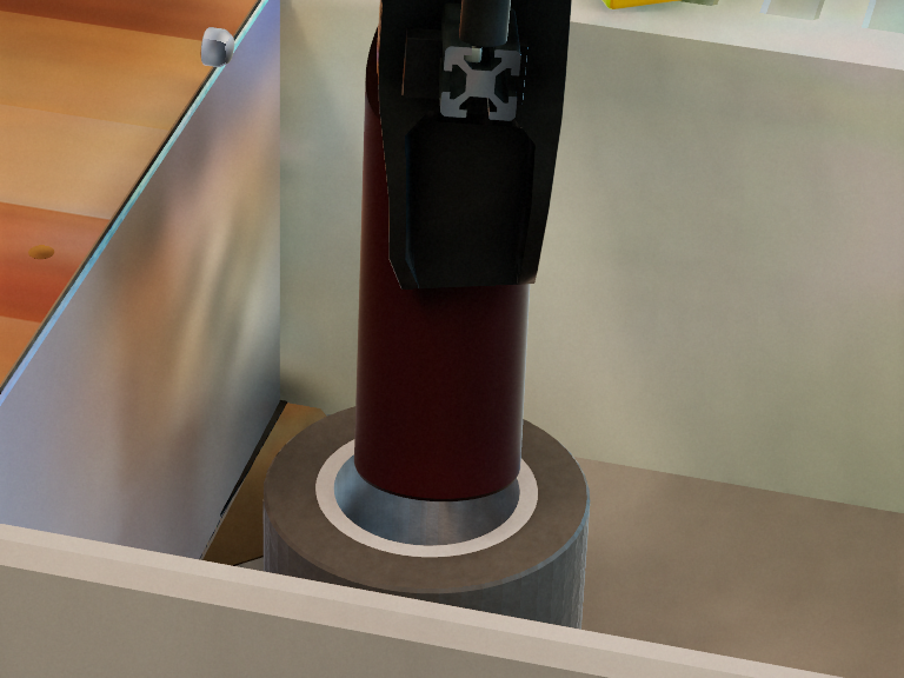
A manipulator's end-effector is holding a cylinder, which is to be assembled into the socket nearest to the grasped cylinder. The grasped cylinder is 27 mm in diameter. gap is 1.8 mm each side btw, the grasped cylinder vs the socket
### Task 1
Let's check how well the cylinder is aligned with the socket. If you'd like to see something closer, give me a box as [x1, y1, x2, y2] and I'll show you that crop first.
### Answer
[160, 160, 640, 640]
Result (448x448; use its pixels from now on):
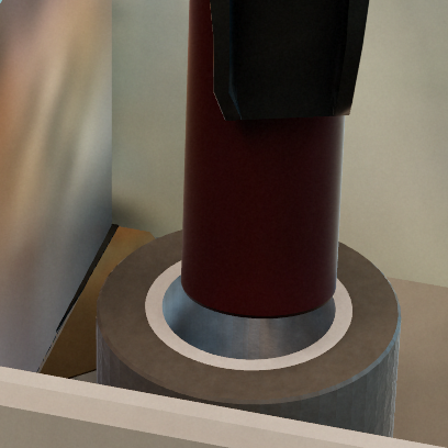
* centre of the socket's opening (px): [248, 306]
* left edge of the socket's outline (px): [162, 303]
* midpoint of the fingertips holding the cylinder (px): [266, 81]
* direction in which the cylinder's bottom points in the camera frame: [-0.04, 0.92, 0.38]
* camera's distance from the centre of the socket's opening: 51.4 cm
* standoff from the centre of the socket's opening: 6.9 mm
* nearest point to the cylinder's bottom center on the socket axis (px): [249, 274]
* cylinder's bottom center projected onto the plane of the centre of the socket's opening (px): [257, 319]
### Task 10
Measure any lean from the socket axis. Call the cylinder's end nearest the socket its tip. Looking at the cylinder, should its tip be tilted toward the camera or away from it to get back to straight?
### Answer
away
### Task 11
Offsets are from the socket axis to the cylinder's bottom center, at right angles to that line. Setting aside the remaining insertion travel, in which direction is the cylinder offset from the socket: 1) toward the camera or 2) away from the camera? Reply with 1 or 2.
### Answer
1
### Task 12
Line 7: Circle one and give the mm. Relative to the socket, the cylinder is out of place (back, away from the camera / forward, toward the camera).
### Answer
Forward, toward the camera, 3.5 mm
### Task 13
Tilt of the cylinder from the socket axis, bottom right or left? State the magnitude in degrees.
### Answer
0.3° left
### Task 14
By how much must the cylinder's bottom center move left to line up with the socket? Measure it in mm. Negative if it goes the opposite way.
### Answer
1.5
